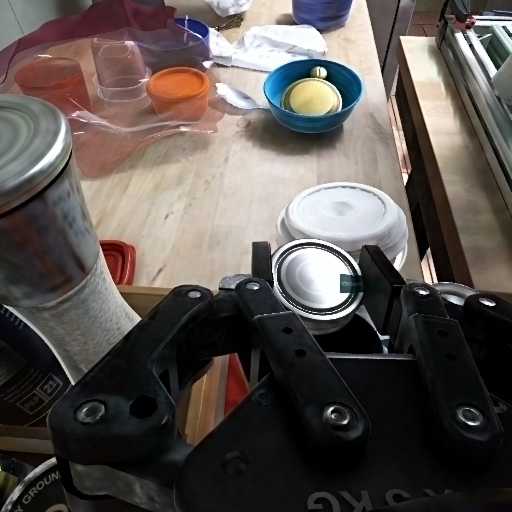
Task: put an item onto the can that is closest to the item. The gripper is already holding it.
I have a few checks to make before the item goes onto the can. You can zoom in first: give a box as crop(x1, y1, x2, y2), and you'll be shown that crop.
crop(150, 140, 420, 410)
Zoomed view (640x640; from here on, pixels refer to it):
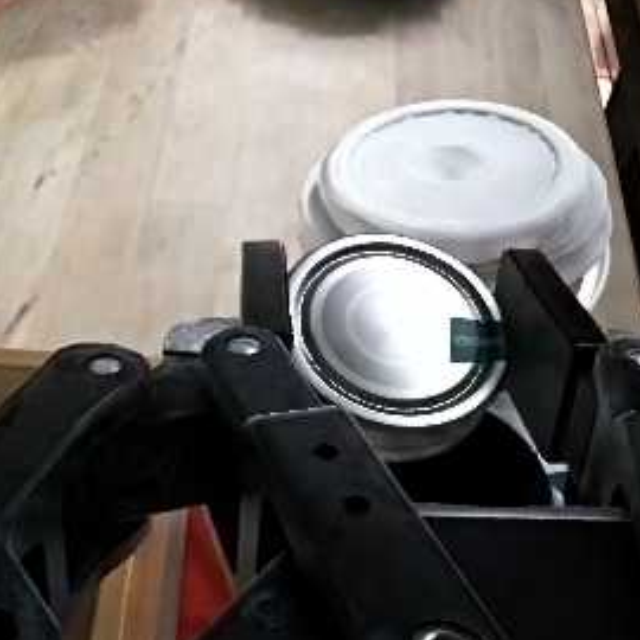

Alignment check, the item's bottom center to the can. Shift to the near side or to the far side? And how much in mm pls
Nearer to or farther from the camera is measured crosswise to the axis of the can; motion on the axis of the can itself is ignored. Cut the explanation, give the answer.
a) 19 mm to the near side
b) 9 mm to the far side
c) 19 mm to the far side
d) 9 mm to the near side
a

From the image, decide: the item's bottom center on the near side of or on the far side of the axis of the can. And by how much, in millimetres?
19 mm to the far side

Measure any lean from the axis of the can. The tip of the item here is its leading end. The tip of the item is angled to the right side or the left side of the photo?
It is angled to the left side.

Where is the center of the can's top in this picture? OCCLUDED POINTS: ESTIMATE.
(445, 489)

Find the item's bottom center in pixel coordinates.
(378, 361)

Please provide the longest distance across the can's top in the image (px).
222

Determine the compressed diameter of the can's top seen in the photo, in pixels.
191

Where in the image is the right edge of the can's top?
(554, 520)

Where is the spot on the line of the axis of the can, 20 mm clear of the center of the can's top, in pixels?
(463, 435)

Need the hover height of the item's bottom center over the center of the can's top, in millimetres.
6

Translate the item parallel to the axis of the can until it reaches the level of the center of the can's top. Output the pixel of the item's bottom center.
(375, 378)

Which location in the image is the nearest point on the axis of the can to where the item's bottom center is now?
(450, 474)
